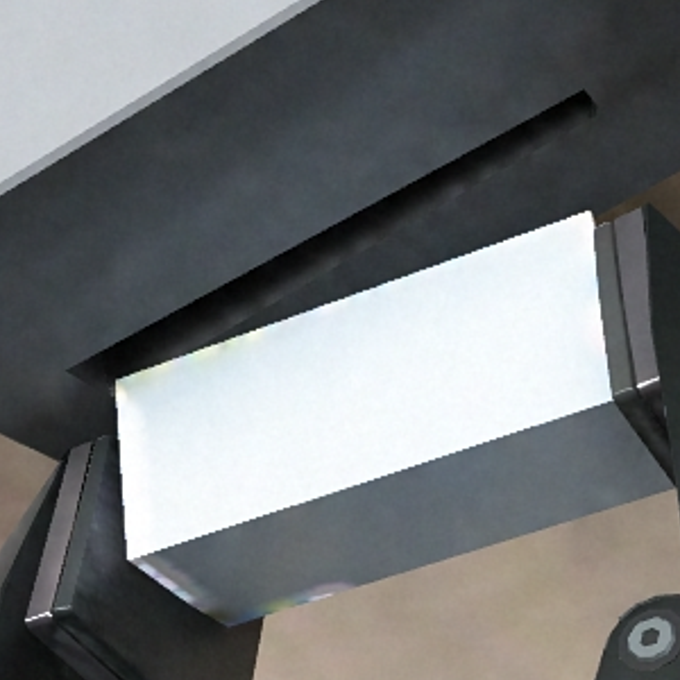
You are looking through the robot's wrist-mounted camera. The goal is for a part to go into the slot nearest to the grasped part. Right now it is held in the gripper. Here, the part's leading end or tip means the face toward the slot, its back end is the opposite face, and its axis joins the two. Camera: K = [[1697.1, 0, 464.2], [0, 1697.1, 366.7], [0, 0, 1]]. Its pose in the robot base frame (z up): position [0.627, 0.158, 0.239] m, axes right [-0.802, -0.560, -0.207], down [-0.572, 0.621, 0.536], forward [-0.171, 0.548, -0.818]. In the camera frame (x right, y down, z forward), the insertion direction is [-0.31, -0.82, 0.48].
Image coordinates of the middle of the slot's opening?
(326, 244)
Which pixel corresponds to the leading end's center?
(343, 299)
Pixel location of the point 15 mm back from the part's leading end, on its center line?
(358, 448)
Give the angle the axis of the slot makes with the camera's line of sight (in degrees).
56°
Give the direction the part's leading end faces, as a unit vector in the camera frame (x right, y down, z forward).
[-0.12, -0.85, 0.51]
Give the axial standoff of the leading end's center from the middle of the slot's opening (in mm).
5.1 mm
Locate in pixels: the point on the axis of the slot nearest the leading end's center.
(342, 290)
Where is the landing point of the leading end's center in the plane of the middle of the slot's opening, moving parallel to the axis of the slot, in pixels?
(327, 254)
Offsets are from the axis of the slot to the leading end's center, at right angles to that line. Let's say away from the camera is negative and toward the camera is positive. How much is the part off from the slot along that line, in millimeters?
-1.5 mm
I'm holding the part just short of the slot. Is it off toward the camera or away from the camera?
It's off away from the camera.
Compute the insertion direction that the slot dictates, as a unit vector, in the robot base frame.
[0.64, -0.07, -0.77]
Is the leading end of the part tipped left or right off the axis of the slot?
Right
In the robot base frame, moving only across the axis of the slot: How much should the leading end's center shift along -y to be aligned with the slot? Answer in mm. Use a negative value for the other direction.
1.2
